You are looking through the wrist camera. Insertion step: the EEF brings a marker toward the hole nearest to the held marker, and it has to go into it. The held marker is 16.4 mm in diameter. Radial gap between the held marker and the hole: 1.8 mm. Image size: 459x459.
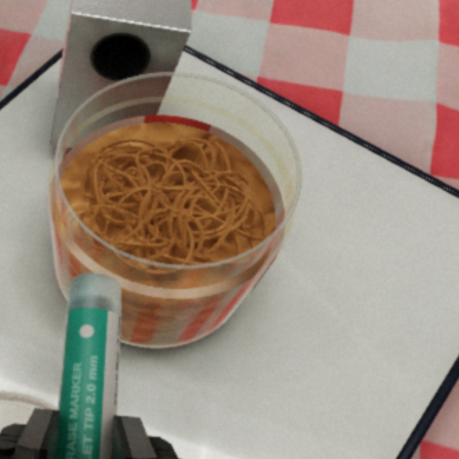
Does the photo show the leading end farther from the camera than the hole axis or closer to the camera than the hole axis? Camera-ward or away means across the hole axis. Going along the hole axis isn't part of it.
farther
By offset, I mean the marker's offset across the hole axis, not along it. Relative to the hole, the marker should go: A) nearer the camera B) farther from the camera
A
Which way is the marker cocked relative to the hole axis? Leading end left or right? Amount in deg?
0°
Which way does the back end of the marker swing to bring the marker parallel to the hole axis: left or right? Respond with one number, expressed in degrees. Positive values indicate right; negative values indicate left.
0
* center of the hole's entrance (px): [120, 58]
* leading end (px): [95, 281]
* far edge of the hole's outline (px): [118, 78]
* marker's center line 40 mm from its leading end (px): [86, 413]
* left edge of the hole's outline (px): [93, 57]
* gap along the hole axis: 91.0 mm
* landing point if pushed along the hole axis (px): [112, 66]
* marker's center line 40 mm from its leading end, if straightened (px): [85, 412]
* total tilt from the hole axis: 1°
